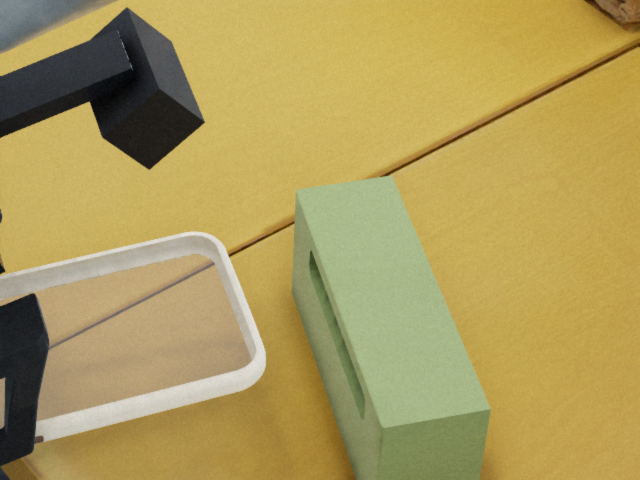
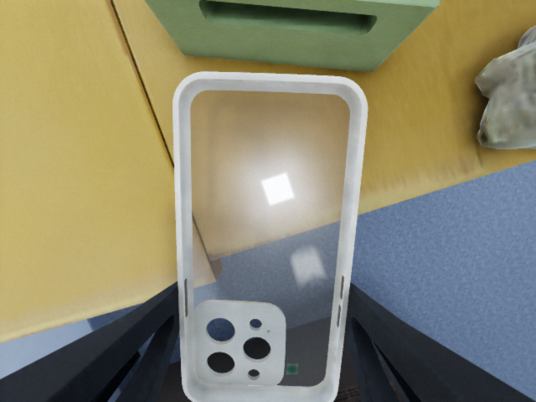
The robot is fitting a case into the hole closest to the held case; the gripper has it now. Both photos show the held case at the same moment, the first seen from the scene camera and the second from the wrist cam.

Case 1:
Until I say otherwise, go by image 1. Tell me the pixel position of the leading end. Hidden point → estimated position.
(245, 300)
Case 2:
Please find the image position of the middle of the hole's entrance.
(336, 333)
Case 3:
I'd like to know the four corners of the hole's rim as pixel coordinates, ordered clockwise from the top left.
(310, 246), (365, 399), (363, 425), (308, 272)
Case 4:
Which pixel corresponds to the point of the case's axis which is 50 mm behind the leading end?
(110, 333)
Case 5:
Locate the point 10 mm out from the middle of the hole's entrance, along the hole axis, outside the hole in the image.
(310, 337)
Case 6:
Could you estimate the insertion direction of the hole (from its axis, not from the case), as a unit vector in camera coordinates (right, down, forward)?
[0.97, -0.15, 0.21]
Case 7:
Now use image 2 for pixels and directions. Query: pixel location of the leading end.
(270, 75)
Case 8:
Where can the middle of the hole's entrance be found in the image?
(287, 18)
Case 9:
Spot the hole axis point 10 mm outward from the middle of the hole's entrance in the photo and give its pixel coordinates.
(285, 42)
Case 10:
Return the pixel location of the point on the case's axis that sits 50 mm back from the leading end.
(266, 202)
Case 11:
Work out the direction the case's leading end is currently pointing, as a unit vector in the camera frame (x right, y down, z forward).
[0.03, -0.98, -0.17]
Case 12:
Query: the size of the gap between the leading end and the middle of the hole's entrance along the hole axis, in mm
33.9 mm
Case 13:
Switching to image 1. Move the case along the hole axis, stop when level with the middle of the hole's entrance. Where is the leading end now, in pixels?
(335, 286)
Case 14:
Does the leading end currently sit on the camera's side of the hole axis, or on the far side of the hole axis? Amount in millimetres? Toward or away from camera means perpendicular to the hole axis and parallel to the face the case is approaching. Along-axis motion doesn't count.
camera's side, 12.2 mm
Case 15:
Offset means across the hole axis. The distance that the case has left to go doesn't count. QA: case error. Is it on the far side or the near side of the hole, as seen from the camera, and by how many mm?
Near side, 12.2 mm
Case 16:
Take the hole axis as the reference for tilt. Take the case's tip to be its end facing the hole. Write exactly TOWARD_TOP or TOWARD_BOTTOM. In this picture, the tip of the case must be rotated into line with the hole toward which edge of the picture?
TOWARD_BOTTOM
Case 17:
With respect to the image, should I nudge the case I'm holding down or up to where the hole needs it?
down
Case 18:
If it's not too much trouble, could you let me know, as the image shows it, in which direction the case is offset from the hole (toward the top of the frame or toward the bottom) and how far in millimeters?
Toward the top of the frame, 17.0 mm
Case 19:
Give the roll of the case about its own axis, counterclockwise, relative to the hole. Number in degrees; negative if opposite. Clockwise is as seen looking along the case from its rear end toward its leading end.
0
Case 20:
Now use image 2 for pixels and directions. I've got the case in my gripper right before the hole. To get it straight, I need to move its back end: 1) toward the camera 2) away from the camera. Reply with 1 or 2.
1
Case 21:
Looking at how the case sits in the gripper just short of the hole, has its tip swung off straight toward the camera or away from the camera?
Its tip has swung 4° toward the camera.
